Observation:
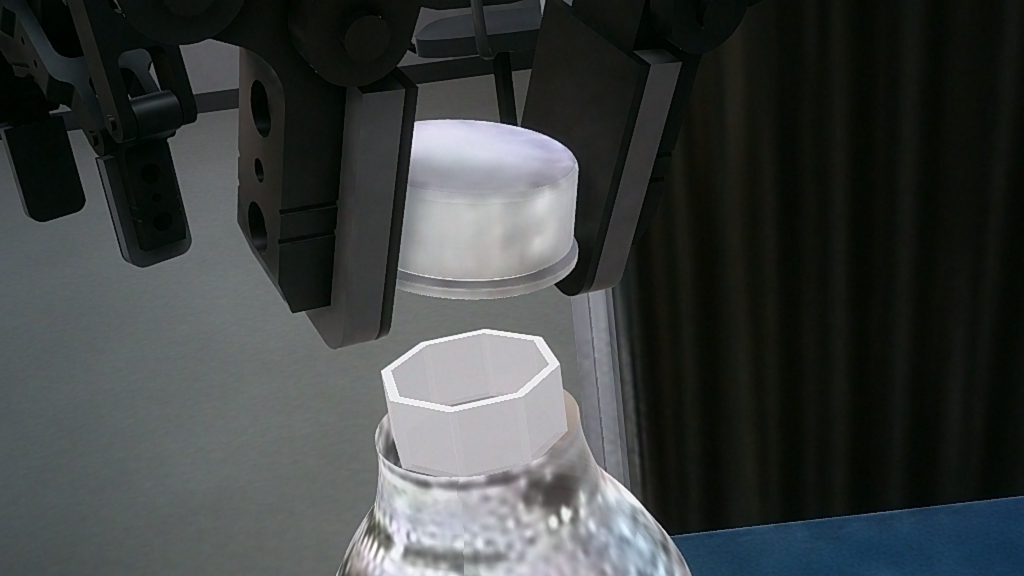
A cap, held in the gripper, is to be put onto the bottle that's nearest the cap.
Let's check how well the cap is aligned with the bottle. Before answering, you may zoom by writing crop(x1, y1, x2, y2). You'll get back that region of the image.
crop(220, 70, 700, 550)
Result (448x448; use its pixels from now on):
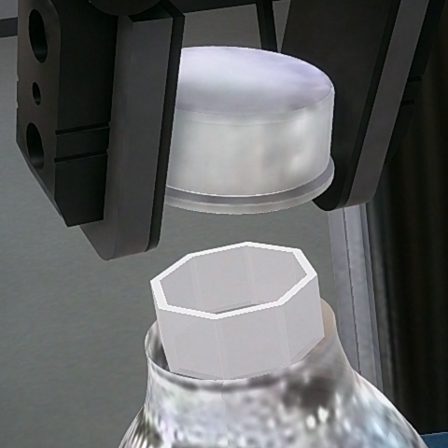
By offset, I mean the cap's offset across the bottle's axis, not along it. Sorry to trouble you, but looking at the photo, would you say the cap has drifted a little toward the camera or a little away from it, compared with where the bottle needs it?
away
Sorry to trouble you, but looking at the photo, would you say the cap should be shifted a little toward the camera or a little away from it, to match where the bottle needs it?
toward
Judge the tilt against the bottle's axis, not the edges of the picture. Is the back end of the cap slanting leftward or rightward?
It slants rightward.
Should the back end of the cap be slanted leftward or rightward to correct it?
It should be slanted leftward.
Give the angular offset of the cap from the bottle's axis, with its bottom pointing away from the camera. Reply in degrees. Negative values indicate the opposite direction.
4.5
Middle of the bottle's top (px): [232, 277]
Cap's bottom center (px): [226, 167]
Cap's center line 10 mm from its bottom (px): [229, 102]
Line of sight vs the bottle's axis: 64.3°
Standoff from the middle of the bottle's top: 0.0174 m
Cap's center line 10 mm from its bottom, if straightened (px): [216, 101]
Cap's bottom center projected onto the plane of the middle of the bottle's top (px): [242, 273]
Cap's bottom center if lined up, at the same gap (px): [215, 170]
